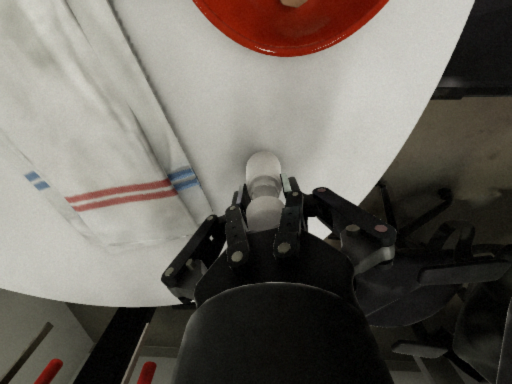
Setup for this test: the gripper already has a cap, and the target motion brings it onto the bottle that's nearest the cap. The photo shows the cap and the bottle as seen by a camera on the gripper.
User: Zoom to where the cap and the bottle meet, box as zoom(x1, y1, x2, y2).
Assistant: zoom(220, 160, 320, 260)
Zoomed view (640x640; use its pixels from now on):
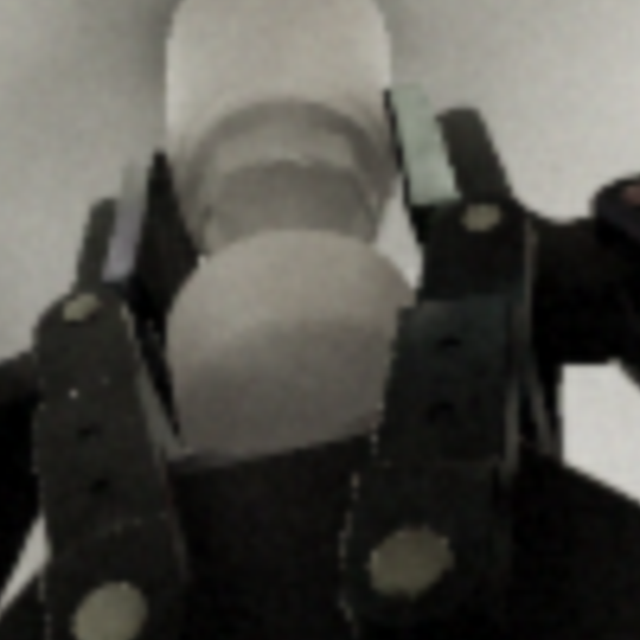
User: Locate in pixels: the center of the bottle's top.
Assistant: (286, 233)
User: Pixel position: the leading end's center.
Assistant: (295, 340)
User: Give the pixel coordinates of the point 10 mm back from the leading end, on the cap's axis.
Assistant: (298, 394)
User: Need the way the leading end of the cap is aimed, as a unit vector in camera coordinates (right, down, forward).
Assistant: [0.00, -0.55, 0.83]
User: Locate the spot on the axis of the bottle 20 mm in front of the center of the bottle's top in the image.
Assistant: (292, 310)
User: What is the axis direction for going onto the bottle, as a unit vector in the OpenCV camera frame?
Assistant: [0.00, -0.50, 0.87]
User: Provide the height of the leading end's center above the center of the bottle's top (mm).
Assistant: 29.3 mm
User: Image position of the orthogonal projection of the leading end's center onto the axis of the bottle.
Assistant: (295, 352)
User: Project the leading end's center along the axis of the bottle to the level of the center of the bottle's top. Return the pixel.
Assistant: (286, 221)
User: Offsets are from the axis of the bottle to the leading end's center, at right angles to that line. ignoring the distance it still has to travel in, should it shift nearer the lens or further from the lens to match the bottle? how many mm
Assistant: further from the lens, 2.0 mm
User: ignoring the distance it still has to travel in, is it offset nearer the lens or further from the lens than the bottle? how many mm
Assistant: nearer the lens, 2.0 mm
